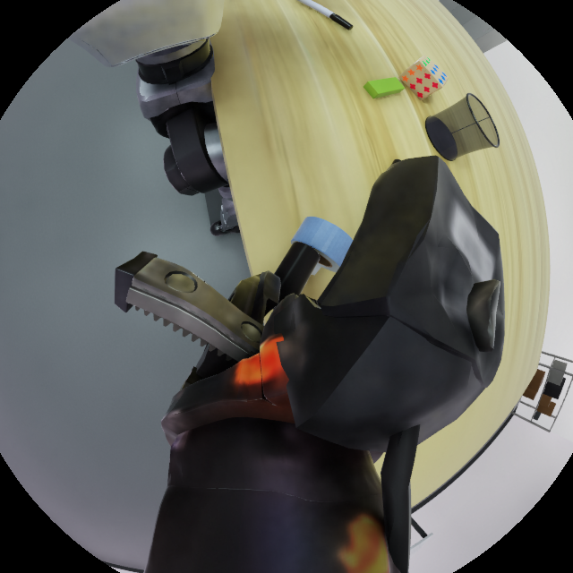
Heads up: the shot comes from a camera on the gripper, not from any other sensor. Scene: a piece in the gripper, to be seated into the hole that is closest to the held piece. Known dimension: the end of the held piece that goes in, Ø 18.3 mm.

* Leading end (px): (306, 250)
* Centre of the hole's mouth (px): (316, 257)
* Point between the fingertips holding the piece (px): (280, 286)
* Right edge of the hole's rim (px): (330, 265)
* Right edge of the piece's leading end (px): (320, 258)
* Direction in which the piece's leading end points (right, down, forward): [0.49, -0.84, 0.21]
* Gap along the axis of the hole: 2.5 mm
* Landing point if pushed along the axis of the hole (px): (308, 247)
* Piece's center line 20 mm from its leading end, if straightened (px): (288, 280)
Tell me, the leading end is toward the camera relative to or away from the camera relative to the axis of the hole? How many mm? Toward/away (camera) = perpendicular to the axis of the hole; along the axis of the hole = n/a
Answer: Unclear from this view: probably between 15.0 mm toward and 2.0 mm toward. I'd look again from closer, or from another side.
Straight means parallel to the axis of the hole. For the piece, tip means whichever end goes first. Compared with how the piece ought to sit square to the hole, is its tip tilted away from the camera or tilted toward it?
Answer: Away from the camera
